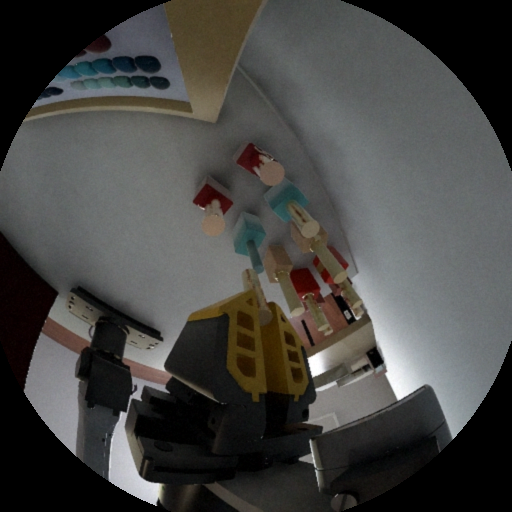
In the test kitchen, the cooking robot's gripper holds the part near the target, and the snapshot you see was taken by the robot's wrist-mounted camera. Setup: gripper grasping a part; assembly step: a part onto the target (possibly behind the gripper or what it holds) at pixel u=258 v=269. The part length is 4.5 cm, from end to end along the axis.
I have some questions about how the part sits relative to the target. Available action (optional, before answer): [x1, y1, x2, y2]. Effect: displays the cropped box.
[200, 240, 300, 340]
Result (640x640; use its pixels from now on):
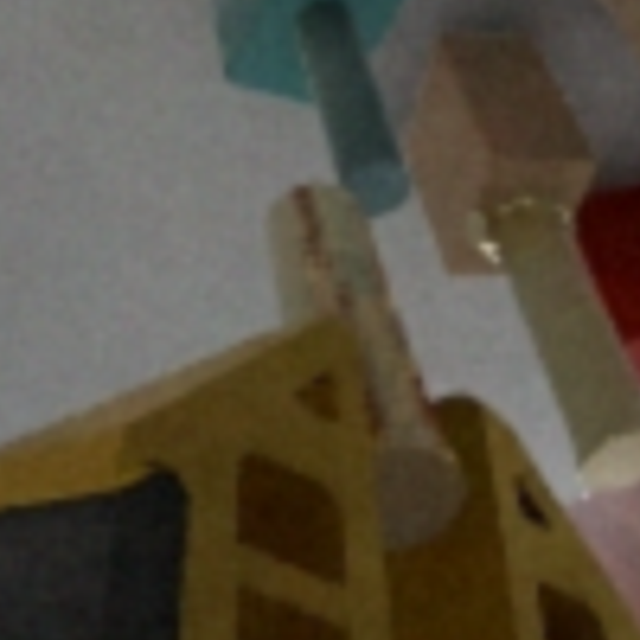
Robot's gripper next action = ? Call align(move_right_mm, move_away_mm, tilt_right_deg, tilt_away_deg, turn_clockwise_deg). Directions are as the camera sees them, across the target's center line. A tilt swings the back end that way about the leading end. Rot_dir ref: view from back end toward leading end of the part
align(8.6, 2.6, 0, 8, 0)
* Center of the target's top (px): [377, 190]
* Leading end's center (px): [314, 225]
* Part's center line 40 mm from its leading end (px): [378, 466]
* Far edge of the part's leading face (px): [327, 264]
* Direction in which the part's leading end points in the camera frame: [-0.18, -0.49, 0.85]
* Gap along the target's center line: 5.6 mm
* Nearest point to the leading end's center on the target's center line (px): [387, 220]
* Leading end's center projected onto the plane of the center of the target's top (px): [307, 194]
